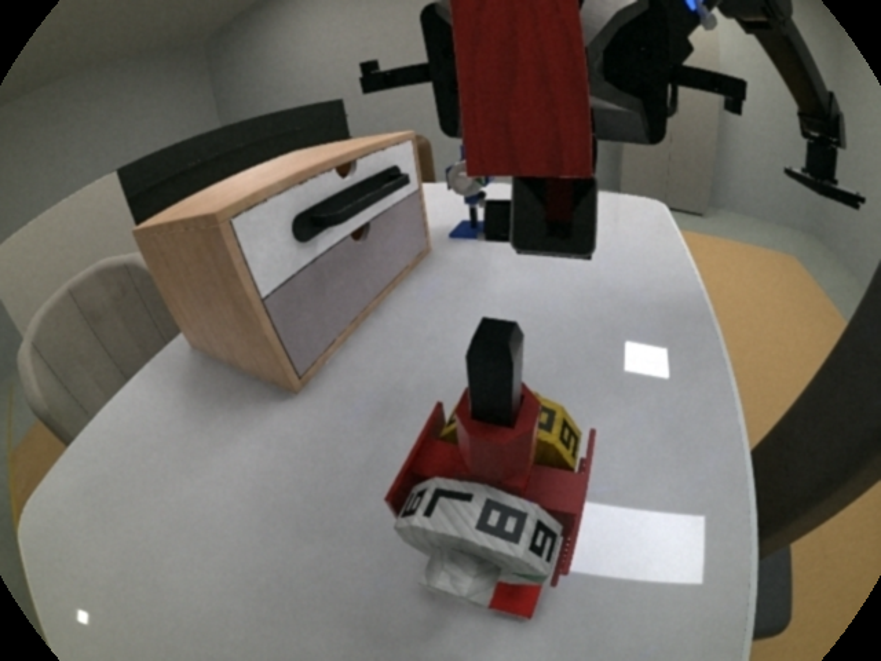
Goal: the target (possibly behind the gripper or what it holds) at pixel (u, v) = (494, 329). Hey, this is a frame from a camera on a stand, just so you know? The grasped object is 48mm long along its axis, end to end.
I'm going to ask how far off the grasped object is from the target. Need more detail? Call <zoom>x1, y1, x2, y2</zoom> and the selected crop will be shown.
<zoom>250, 0, 700, 450</zoom>
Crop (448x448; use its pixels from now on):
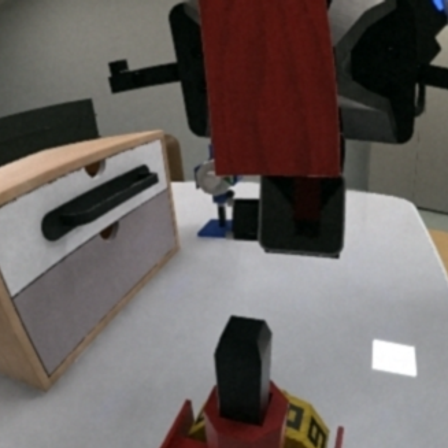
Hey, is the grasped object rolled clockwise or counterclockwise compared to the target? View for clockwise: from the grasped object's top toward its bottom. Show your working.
Across its bottom, its midline runs from (241, 170) to (333, 171)
Matched to the target, that would run from (243, 170) to (333, 171)
So it's rolled about 8° counterclockwise
=> counterclockwise
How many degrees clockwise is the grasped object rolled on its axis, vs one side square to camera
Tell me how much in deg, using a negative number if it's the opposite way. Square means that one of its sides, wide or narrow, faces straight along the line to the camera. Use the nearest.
+5
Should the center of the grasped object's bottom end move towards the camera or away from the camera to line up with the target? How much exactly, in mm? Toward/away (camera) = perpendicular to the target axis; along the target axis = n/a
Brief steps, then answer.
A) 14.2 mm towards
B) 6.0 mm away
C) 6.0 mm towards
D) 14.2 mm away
Bottom at (287, 170), target at (242, 327)
Gap along the axis ≈ 35.8 mm
Pushed straight on, it lands at (284, 313)
Its miss has a component of 14.8 px away from the camera
Scale that way ≈ 2.46 px/mm
Offset = 14.8 / 2.46 = 6.0 mm
=> C
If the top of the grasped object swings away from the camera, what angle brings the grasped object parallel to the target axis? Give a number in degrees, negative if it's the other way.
-10
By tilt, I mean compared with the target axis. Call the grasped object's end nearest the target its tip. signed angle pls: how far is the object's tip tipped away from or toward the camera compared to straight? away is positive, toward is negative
-10°
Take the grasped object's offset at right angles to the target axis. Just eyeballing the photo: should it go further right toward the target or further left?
It should go further left.
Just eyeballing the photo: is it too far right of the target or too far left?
It's too far right.
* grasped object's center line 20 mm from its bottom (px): (280, 75)
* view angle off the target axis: 52°
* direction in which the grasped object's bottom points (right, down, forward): [0.09, 0.88, 0.47]
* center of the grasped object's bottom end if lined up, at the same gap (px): (235, 177)
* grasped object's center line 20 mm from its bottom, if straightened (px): (282, 72)
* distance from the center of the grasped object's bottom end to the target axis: 11.9 mm
